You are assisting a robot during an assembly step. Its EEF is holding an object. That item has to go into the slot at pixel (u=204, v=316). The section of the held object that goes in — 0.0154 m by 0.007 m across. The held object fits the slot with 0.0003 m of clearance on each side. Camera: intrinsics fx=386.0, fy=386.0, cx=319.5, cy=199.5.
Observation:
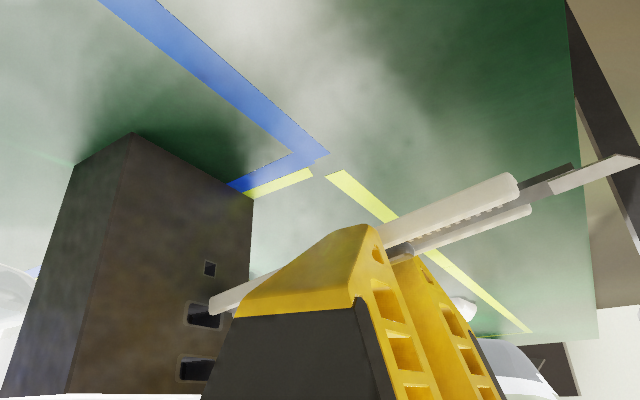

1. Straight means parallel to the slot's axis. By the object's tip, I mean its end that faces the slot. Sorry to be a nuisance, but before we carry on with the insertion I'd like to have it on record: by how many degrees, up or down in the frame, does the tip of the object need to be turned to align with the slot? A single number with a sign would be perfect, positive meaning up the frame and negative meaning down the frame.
+7.0°
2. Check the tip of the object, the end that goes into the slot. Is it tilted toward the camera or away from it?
Away from it
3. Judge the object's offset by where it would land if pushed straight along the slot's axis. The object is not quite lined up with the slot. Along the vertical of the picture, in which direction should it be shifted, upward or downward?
Downward
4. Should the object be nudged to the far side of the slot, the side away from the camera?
No
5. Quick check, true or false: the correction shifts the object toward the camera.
True
